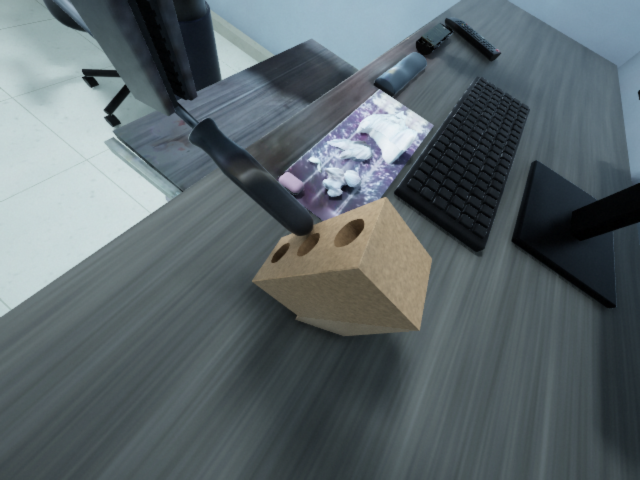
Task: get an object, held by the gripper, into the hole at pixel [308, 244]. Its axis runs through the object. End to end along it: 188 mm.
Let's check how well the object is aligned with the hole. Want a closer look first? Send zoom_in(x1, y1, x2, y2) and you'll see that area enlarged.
zoom_in(210, 150, 350, 290)
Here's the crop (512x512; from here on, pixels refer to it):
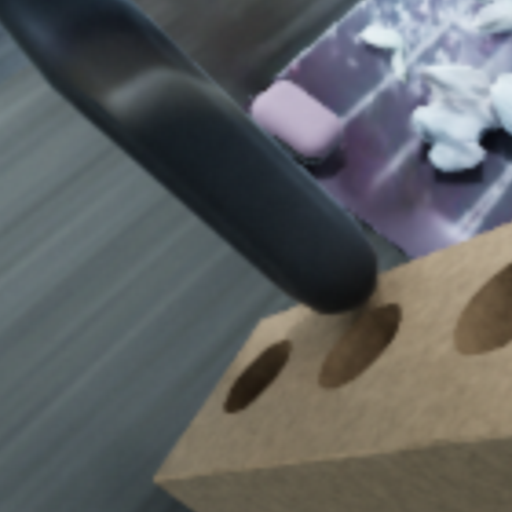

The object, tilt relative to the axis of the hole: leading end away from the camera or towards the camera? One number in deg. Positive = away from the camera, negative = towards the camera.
0.8

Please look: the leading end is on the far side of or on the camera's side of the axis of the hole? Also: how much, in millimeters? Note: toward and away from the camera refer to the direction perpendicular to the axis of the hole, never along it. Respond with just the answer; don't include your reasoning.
14.4 mm to the far side

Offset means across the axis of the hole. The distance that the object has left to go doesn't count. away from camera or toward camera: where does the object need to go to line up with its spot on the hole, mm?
toward camera, 14.4 mm
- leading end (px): [364, 298]
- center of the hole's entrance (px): [359, 345]
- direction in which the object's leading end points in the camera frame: [0.67, 0.62, 0.41]
